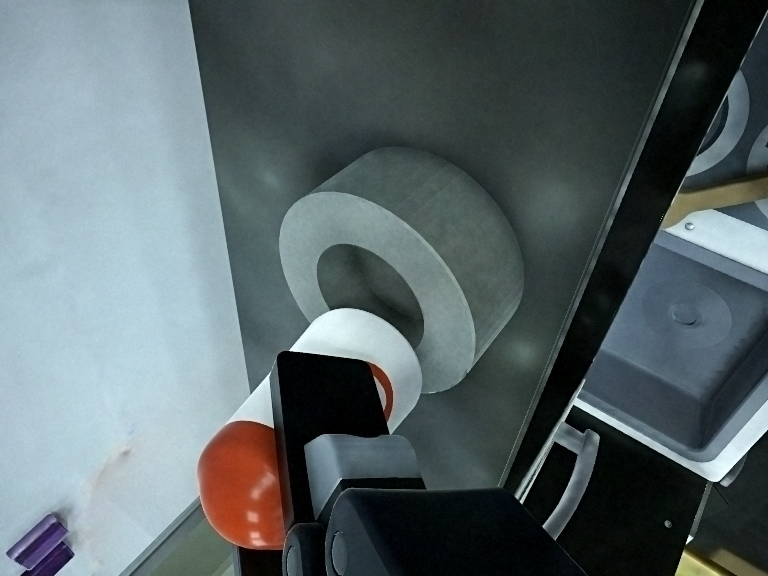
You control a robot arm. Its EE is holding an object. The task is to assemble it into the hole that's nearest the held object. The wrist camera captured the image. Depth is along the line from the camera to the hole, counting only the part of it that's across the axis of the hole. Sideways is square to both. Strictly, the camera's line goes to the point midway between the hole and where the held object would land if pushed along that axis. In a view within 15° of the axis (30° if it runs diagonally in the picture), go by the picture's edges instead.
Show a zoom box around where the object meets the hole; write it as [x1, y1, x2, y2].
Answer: [150, 156, 570, 576]
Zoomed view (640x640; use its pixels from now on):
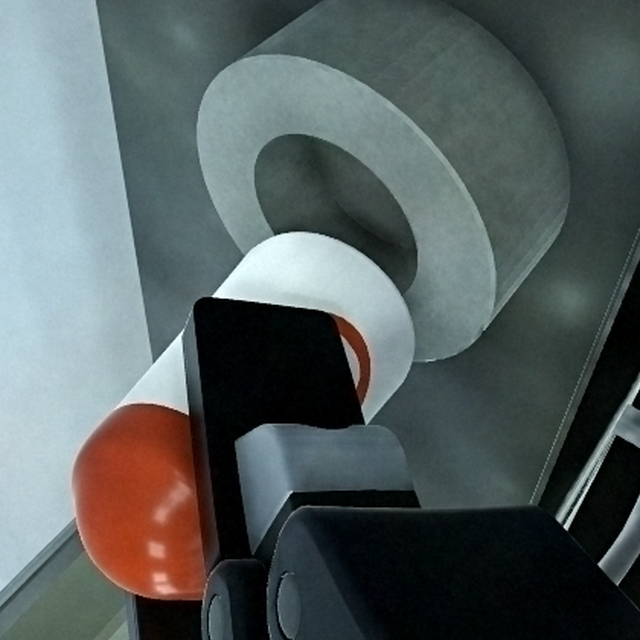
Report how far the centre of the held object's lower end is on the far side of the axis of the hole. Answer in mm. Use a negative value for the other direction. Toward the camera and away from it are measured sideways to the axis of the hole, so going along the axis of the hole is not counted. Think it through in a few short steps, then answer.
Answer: Leading end at [325, 316], hole at [332, 221]
Gap along the axis ≈ 10.1 mm
Pushed straight in, it lands at [358, 282]
Its miss has a component of 24.4 px away from the camera
Scale that way ≈ 3.07 px/mm
Offset = 24.4 / 3.07 = 7.9 mm
So: 7.9
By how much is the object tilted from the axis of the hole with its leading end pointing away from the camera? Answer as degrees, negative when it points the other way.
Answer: 16
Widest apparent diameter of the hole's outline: 203 px
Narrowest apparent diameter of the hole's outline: 117 px
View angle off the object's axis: 43°
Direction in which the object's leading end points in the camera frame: [0.42, -0.43, 0.80]
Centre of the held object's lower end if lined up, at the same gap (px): [297, 254]
